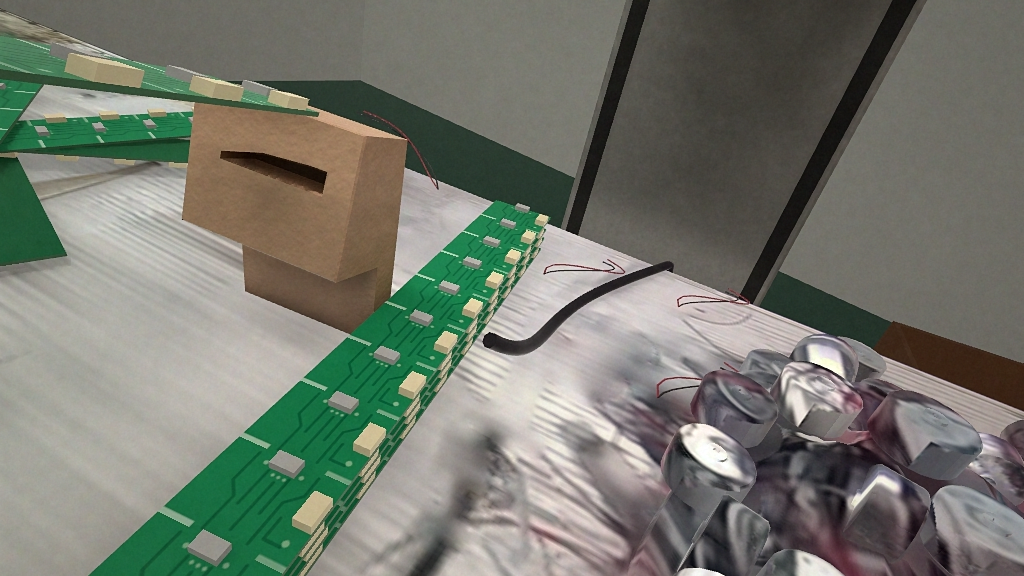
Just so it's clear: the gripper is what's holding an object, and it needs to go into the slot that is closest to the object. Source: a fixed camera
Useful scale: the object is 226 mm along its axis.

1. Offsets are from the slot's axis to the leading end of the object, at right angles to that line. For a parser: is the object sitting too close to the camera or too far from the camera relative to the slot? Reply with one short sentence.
It is too close to the camera.

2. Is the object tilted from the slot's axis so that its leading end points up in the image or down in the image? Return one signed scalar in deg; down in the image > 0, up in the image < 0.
-0.5

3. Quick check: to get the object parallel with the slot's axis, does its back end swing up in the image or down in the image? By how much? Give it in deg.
Up, 0.5°

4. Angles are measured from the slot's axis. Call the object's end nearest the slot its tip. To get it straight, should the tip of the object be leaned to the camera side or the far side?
Lean it 4.7° to the camera side.

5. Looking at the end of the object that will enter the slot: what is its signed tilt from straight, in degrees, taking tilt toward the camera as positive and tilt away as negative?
-4.7°

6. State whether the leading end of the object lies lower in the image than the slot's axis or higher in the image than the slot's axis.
Higher

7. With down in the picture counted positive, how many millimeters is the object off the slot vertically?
-18.2 mm

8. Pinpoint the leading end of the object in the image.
x=264, y=92

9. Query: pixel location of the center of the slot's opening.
x=272, y=164

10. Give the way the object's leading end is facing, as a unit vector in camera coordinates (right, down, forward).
[0.18, -0.24, 0.95]

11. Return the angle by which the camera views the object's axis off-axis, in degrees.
34.9°

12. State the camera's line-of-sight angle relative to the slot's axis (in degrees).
39.2°

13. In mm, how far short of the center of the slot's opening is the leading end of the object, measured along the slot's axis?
8.6 mm

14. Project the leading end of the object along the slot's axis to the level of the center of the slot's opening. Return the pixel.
x=287, y=96
